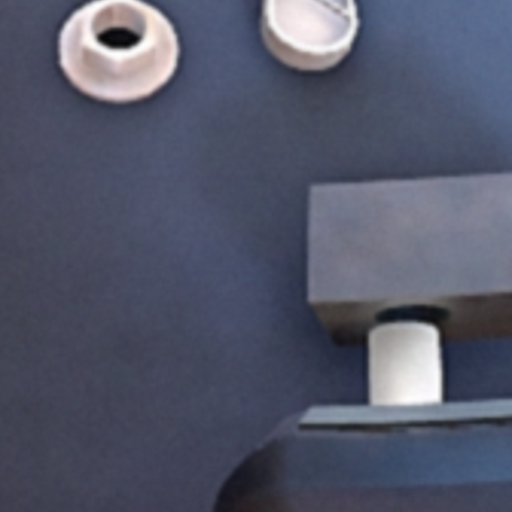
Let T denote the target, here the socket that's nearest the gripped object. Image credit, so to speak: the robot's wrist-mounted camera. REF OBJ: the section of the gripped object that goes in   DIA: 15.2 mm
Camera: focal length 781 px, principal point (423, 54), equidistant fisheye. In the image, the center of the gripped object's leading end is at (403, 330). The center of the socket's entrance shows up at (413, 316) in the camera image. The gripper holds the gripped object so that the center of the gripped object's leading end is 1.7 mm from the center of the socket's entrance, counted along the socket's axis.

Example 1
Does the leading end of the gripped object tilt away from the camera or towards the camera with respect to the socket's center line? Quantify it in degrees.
towards, 0.2°
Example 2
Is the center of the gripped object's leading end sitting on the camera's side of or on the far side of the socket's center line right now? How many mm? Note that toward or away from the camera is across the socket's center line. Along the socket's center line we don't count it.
Hard to tell from this view: probably between 2.0 mm to the far side and 13.0 mm to the far side. A closer look or another angle would help.
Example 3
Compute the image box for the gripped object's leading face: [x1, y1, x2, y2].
[368, 321, 438, 338]
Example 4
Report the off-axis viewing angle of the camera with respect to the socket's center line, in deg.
73.6°
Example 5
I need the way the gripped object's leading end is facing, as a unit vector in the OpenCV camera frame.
[-0.04, -0.82, 0.58]
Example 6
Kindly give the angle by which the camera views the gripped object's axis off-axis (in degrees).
74.9°
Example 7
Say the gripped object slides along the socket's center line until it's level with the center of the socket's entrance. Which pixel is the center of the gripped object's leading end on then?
(403, 322)
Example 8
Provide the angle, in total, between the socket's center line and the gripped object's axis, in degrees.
0.3°
